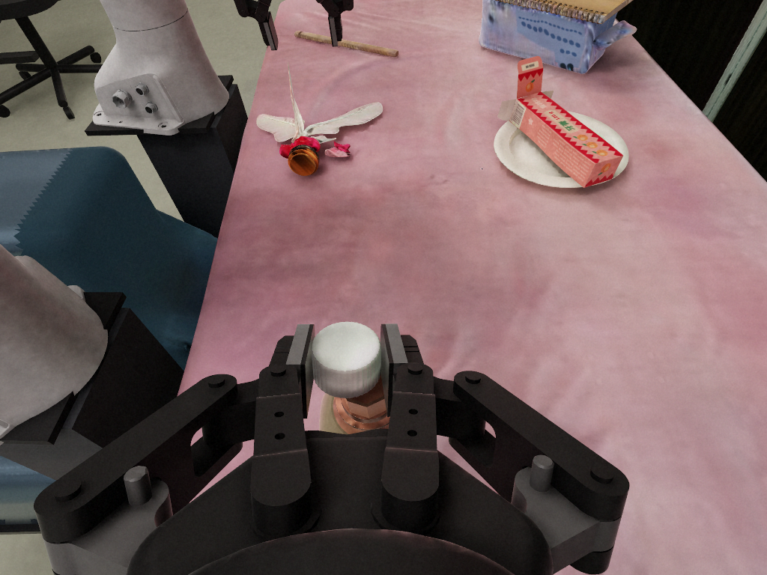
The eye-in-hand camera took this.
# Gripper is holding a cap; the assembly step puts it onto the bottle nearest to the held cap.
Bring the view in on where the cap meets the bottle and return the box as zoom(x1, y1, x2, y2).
zoom(270, 300, 410, 440)
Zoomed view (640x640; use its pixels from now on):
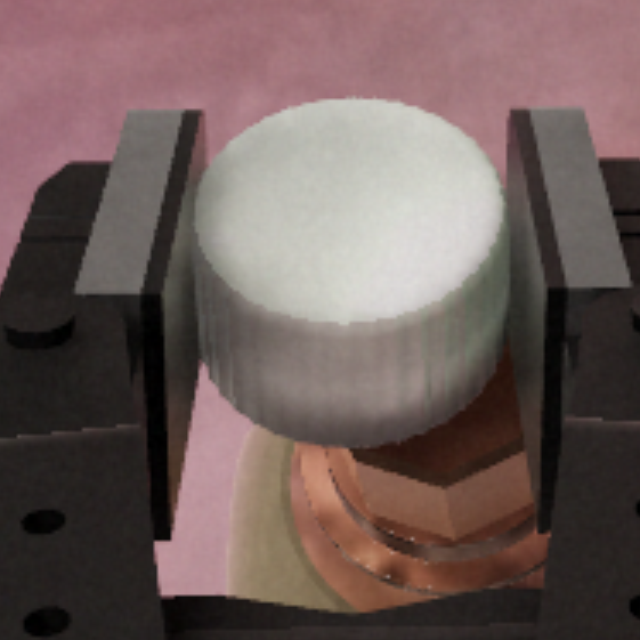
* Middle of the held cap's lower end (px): (353, 323)
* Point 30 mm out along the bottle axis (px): (409, 213)
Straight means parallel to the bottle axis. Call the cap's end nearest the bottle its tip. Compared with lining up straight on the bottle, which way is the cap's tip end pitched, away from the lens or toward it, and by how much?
Toward the lens, 11.3°
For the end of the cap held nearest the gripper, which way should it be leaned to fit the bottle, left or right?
left
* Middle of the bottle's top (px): (439, 372)
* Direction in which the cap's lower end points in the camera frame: [-0.03, 0.77, 0.63]
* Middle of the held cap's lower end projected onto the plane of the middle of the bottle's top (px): (367, 376)
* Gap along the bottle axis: 11 mm
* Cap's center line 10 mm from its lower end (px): (351, 249)
